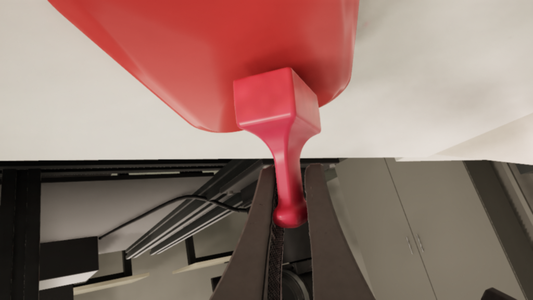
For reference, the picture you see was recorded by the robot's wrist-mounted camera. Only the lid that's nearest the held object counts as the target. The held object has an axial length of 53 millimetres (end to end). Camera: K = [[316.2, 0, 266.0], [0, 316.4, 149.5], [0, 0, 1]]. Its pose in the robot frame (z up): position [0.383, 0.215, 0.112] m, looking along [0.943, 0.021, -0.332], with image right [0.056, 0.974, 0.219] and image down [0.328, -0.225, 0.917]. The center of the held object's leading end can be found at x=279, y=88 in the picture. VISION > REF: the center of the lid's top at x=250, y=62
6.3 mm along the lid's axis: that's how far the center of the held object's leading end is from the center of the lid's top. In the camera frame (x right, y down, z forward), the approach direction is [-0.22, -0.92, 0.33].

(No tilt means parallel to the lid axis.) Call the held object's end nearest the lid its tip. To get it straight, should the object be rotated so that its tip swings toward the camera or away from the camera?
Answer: Away from the camera
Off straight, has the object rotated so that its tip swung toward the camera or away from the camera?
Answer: Toward the camera
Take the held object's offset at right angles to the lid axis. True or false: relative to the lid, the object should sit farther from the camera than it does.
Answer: False
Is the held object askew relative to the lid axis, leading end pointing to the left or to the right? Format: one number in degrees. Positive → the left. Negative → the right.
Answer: -8
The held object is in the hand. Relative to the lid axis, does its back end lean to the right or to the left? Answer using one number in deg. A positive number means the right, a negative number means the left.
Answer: -8
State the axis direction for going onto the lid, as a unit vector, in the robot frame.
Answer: [0.00, 0.00, -1.00]
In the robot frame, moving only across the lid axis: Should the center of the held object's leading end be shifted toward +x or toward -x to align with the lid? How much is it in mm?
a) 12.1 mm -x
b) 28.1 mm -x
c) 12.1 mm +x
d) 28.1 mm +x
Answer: a
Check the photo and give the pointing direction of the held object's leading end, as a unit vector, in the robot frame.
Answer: [-0.22, 0.13, -0.97]
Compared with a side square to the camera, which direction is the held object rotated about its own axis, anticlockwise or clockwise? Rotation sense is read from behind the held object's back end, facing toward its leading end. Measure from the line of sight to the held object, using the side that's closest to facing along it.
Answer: Anticlockwise
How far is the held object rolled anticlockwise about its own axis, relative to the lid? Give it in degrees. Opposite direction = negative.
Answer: 12
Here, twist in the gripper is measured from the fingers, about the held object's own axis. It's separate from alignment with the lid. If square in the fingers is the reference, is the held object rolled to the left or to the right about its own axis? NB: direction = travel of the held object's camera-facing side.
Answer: Left
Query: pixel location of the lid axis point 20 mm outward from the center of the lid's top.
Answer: x=261, y=110
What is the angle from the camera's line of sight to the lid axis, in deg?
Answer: 55
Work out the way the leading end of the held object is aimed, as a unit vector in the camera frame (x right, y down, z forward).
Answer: [-0.10, -0.99, 0.12]
